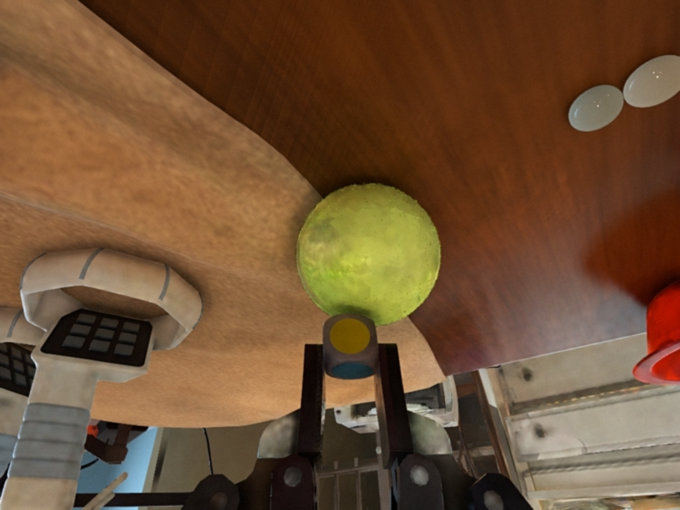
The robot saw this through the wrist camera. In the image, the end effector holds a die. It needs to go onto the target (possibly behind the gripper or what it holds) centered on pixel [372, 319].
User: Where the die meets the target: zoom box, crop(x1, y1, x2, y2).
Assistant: crop(250, 260, 420, 430)
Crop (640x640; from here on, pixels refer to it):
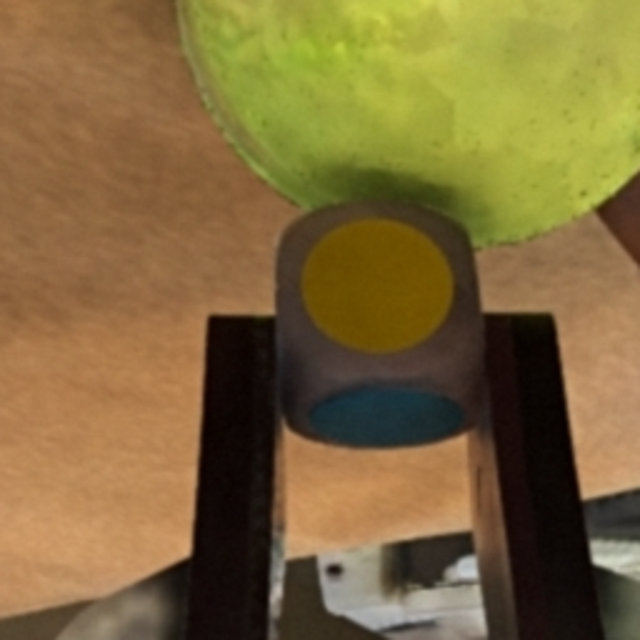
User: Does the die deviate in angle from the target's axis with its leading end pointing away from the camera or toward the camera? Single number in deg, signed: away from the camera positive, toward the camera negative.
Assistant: +3
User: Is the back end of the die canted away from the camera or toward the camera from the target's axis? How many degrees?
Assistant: toward, 3°
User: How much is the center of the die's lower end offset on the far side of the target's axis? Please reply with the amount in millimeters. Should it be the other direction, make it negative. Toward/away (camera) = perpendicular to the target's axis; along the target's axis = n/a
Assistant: -2.0
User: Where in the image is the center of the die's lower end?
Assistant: (372, 241)
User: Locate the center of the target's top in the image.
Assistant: (463, 221)
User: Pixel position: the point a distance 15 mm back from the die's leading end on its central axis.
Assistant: (378, 376)
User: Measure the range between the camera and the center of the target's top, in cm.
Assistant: 15.2 cm
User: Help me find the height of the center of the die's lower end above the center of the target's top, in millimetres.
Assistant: 2.7 mm
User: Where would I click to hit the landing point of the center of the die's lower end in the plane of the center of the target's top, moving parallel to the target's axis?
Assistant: (371, 218)
